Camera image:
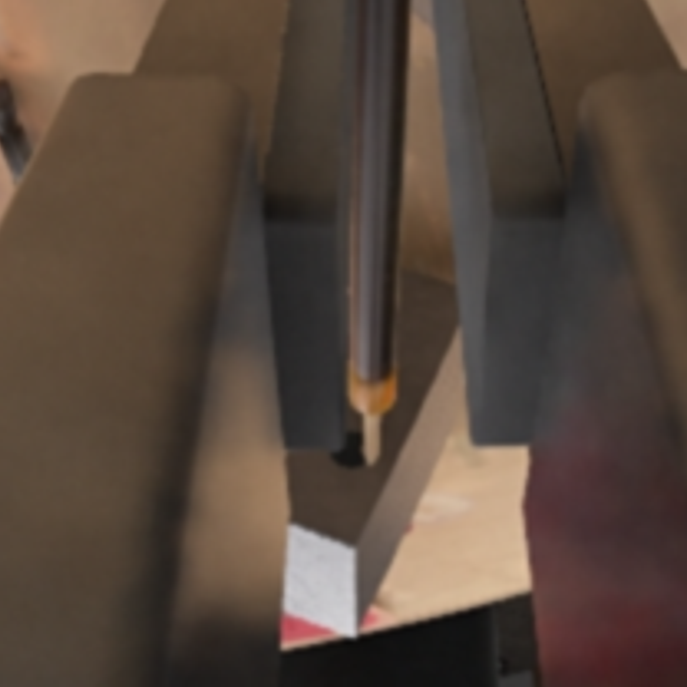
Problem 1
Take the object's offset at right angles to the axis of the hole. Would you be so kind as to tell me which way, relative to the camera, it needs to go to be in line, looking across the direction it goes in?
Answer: Away from the camera
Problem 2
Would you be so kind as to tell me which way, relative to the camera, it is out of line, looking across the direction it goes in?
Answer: Toward the camera
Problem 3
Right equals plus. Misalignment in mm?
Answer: 3.0 mm
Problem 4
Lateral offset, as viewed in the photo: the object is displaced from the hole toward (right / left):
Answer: Right
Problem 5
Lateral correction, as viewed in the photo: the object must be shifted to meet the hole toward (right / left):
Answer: Left
